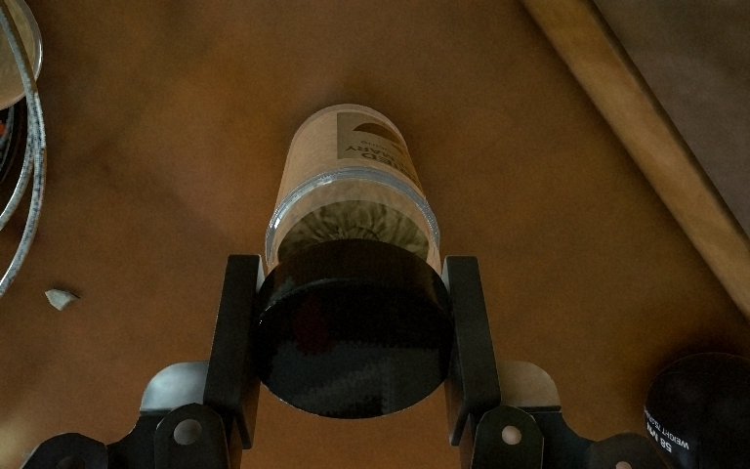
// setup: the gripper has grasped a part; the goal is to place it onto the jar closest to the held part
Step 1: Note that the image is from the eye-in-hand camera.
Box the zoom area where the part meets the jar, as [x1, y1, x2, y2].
[130, 99, 500, 469]
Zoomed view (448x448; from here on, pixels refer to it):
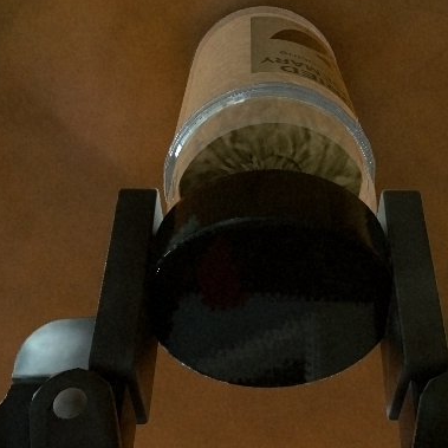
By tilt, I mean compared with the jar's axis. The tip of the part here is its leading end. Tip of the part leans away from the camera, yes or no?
No
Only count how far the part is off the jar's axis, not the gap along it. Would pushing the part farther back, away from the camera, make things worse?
Yes
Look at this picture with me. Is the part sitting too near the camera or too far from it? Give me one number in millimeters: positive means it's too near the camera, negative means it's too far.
-7.2 mm
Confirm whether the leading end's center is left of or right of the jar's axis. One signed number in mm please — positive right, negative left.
-0.9
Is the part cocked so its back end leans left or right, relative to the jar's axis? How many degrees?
Left, 2°
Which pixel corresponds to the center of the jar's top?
(272, 214)
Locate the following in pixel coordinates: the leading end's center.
(270, 261)
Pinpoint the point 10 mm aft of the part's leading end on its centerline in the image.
(270, 301)
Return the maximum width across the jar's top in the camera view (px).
211 px
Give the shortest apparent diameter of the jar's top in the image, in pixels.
183 px
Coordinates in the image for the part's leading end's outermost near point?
(264, 168)
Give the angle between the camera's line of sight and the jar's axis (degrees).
28°
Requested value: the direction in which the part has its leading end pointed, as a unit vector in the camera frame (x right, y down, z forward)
[-0.03, -0.60, 0.80]
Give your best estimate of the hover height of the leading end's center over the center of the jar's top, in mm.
5.1 mm
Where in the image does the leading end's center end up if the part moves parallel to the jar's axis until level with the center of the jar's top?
(269, 247)
